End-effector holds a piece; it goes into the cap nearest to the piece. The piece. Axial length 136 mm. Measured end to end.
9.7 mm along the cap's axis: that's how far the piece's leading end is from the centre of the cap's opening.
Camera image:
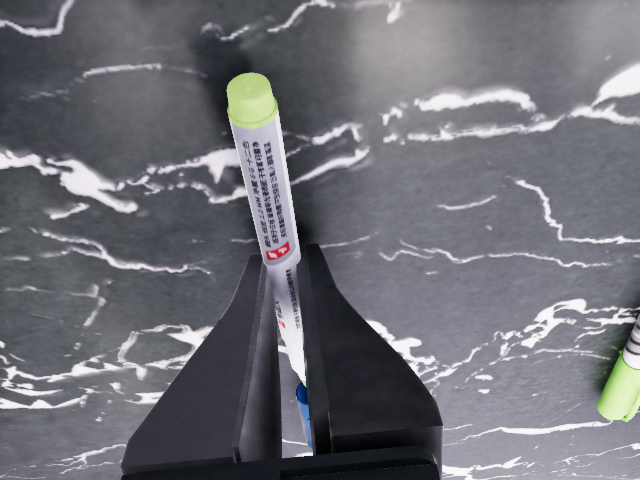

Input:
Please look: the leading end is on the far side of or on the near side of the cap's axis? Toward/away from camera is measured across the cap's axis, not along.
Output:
near side
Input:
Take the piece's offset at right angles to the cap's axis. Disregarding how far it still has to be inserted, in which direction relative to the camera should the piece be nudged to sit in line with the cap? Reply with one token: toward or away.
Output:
away
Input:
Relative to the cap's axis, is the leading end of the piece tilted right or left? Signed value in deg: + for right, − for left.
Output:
-1
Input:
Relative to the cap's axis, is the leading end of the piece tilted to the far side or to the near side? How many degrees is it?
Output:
far side, 2°
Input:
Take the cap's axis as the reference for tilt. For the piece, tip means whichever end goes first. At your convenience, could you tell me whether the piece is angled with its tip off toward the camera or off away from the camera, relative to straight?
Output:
Away
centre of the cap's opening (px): (310, 391)
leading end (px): (307, 385)
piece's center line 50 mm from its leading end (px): (292, 310)
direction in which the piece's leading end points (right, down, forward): [0.08, 0.61, 0.79]
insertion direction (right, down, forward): [0.09, 0.62, 0.78]
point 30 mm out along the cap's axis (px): (300, 349)
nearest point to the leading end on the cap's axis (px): (307, 379)
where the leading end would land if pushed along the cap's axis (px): (310, 398)
